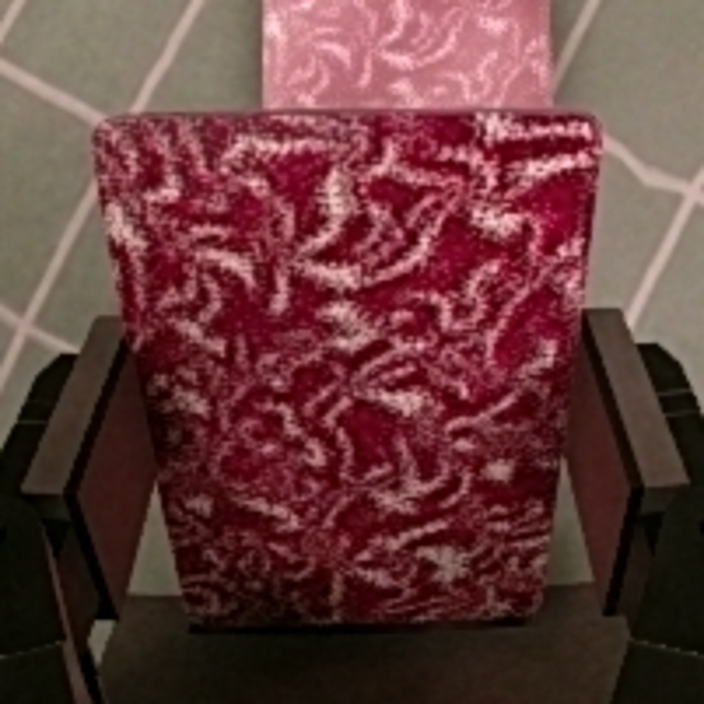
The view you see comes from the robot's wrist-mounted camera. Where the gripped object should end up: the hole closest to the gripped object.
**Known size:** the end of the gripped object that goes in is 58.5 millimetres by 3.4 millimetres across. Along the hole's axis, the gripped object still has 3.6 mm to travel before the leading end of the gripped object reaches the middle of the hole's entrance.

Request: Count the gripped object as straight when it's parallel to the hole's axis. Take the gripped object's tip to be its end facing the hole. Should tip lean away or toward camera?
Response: toward
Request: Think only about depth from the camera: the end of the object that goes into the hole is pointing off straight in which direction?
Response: Away from the camera
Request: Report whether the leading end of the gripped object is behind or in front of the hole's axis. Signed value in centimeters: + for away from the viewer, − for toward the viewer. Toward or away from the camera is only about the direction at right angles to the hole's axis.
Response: -0.32
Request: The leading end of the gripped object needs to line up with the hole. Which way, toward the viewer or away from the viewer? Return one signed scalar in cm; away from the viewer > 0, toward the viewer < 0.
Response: 0.32
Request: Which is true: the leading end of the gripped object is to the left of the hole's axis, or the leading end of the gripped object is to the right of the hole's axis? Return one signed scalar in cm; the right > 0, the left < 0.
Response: 0.04
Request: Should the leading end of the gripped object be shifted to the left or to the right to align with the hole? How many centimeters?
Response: left, 0.04 cm
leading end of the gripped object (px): [366, 620]
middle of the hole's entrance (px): [364, 625]
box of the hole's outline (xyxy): [187, 610, 538, 635]
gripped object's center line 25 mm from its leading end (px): [361, 518]
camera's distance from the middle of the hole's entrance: 15.9 cm
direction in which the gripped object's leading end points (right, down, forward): [0.00, 0.88, 0.47]
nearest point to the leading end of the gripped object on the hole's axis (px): [364, 608]
